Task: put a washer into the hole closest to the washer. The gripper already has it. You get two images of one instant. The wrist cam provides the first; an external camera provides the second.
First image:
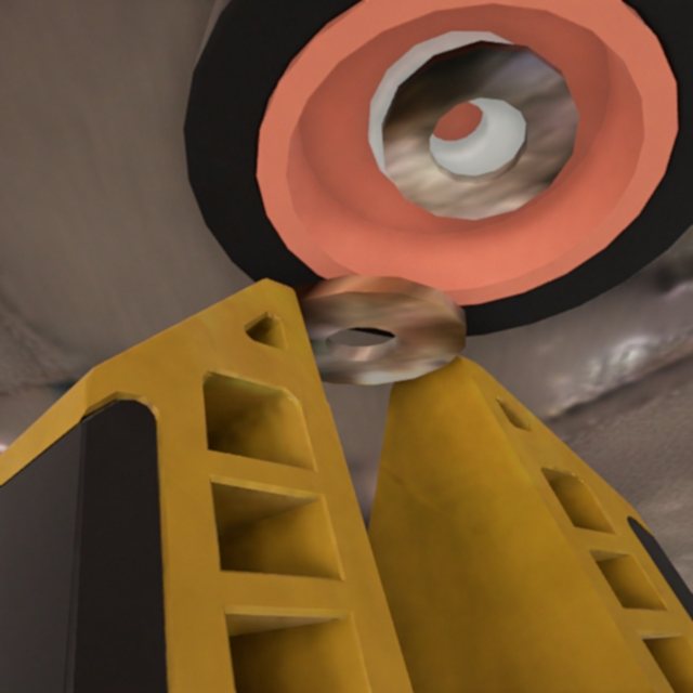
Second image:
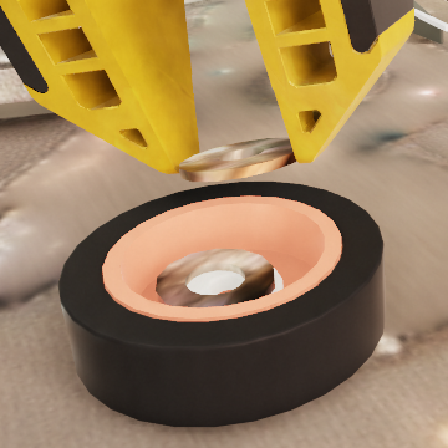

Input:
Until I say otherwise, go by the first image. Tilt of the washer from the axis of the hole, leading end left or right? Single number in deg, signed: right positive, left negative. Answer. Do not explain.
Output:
1
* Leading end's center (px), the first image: [361, 330]
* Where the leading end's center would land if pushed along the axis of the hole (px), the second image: [247, 201]
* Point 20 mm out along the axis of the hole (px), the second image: [213, 168]

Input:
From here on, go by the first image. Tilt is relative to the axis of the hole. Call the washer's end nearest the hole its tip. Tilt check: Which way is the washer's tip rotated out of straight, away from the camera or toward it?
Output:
The tip is rotated 14° toward the camera.

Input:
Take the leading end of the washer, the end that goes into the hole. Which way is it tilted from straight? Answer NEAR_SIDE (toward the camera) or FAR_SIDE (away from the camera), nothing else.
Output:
NEAR_SIDE
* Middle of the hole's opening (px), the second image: [223, 250]

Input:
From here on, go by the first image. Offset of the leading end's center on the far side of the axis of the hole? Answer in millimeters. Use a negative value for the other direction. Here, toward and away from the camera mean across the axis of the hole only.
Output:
17

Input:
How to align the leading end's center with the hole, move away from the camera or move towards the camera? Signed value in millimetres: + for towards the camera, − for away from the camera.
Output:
17
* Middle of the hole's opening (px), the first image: [459, 175]
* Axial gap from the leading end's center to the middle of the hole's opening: 10 mm
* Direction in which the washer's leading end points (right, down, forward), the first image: [-0.02, -0.90, 0.43]
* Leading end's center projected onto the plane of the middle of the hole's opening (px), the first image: [361, 281]
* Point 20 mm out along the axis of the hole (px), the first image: [479, 282]
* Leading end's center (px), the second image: [243, 163]
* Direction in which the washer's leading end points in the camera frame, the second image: [0.17, 0.94, 0.29]

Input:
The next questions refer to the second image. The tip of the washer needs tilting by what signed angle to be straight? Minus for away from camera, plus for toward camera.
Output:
-13°
